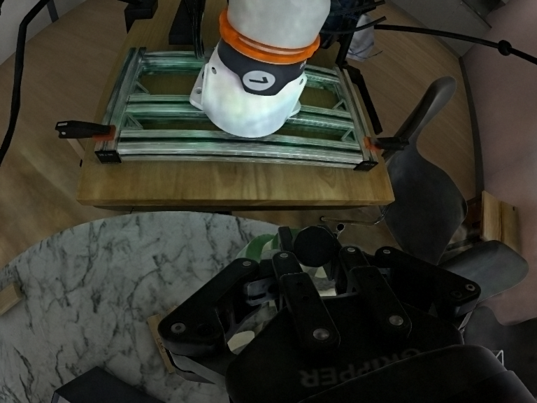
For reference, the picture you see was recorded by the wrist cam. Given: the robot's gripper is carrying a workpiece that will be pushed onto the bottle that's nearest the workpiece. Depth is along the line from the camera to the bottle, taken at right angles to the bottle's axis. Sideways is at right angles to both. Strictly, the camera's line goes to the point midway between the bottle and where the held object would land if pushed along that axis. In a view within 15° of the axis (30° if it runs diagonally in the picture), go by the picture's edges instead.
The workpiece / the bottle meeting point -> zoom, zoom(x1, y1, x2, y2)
zoom(250, 210, 350, 310)
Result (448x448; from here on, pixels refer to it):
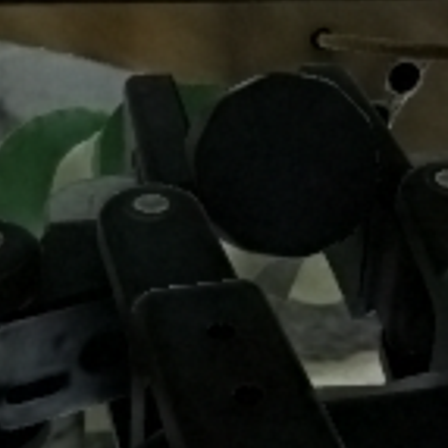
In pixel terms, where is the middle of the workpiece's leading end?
(265, 165)
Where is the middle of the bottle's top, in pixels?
(209, 144)
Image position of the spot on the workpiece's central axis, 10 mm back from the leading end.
(280, 167)
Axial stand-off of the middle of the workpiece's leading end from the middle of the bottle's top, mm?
33.8 mm
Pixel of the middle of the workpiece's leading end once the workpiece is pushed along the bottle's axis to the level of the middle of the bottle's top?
(180, 202)
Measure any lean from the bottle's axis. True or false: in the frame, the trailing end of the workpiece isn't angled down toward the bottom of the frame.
False
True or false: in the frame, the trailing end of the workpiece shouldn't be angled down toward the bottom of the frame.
True
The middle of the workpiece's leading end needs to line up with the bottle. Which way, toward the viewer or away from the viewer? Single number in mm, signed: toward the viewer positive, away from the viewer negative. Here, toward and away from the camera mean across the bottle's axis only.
-8.7
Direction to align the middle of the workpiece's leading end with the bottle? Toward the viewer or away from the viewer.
away
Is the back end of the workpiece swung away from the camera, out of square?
No
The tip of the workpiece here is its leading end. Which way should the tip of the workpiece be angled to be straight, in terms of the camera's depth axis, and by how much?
Toward the camera, 17°
